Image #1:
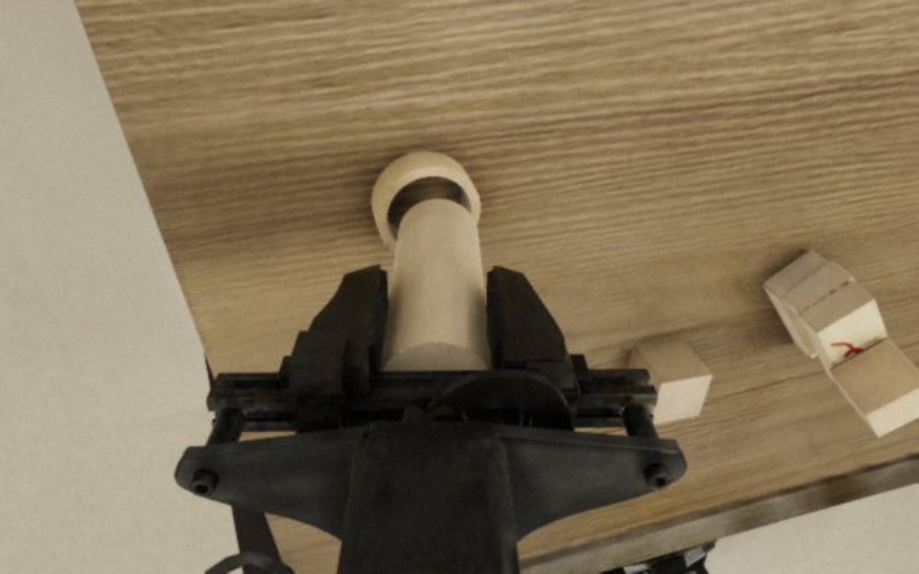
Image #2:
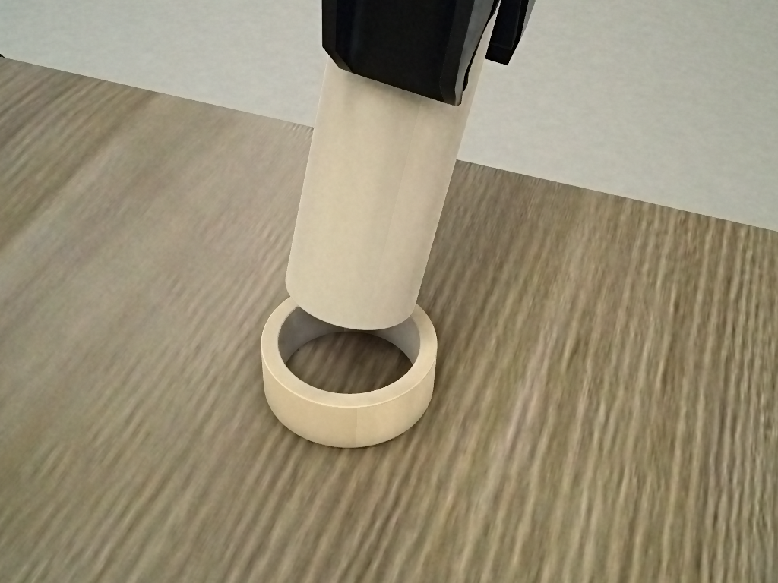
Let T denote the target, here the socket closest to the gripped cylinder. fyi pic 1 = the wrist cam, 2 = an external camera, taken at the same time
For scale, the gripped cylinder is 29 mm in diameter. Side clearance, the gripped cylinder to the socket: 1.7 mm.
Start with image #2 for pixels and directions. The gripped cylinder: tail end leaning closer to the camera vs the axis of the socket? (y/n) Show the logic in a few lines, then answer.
If it were straight, the gripped cylinder would be seen about 47° from end-on
It's seen about 57° from end-on
Its tail end leans 57 - 47 = 10° farther from the camera, so its leading end points closer to the camera
=> no

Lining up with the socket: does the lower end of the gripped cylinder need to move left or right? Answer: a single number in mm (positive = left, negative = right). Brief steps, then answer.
Leading end at (350, 290), socket at (349, 338)
Gap along the axis ≈ 15.2 mm
Pushed straight in, it lands at (350, 338)
Its miss has a component of 0.7 px right
Scale that way ≈ 4.33 px/mm
Offset = 0.7 / 4.33 = 0.2 mm
=> 0.2

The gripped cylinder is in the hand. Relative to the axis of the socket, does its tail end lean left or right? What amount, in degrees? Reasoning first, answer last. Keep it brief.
Leading end at (350, 290)
30 mm back along its center line: (379, 169)
If it were straight, that would be at (351, 180)
The difference has a component of 27.7 px right
At about 4.99 px/mm, that's 27.7 / 4.99 = 5.6 mm
Its tail end leans asin(5.6 / 30) = 11° that way, so its leading end points left
=> right, 11 deg
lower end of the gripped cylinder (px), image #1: (438, 235)
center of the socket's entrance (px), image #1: (429, 215)
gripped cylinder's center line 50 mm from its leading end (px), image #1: (437, 306)
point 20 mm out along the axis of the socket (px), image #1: (441, 242)
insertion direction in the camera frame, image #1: [-0.25, -0.56, 0.79]
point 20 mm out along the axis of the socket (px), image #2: (350, 274)
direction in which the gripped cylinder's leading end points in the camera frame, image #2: [-0.22, 0.82, 0.53]
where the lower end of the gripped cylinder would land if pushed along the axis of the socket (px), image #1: (429, 215)
